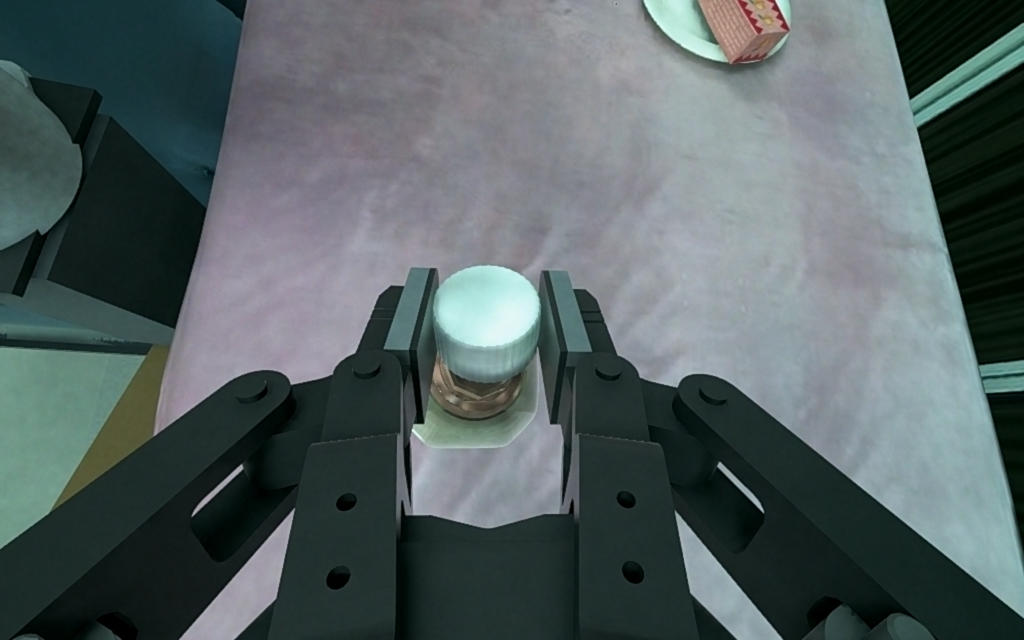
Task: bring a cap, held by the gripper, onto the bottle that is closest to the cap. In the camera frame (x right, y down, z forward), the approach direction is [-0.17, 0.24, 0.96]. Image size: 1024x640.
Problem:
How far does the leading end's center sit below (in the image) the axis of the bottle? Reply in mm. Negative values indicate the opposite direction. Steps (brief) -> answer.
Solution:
Leading end at (487, 339), bottle at (482, 358)
Gap along the axis ≈ 14.2 mm
Pushed straight on, it lands at (482, 348)
Its miss has a component of 10.7 px toward the top of the picture
Scale that way ≈ 3.16 px/mm
Offset = 10.7 / 3.16 = 3.4 mm
Final answer: -3.4
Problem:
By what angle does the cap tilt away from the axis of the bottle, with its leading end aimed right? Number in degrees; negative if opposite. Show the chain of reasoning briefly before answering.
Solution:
Leading end at (487, 339)
10 mm back along its center line: (486, 317)
If it were straight, that would be at (491, 331)
The difference has a component of 4.6 px left
At about 3.77 px/mm, that's 4.6 / 3.77 = 1.2 mm
Its upper end leans asin(1.2 / 10) = 7° that way, so its leading end points right
Final answer: 7
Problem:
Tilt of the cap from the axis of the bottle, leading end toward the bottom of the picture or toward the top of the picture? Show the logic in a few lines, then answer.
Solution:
Leading end at (487, 339)
10 mm back along its center line: (486, 317)
If it were straight, that would be at (491, 331)
The difference has a component of 15.2 px toward the top of the picture
At about 3.69 px/mm, that's 15.2 / 3.69 = 4.1 mm
Its upper end leans asin(4.1 / 10) = 24° that way, so its leading end points toward the bottom of the picture
Final answer: Down
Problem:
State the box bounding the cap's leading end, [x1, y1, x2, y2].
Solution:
[436, 300, 537, 383]
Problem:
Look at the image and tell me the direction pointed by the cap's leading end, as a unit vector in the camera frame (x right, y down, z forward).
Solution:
[-0.03, 0.62, 0.79]
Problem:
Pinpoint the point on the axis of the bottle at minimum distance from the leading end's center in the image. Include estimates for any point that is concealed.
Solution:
(487, 351)
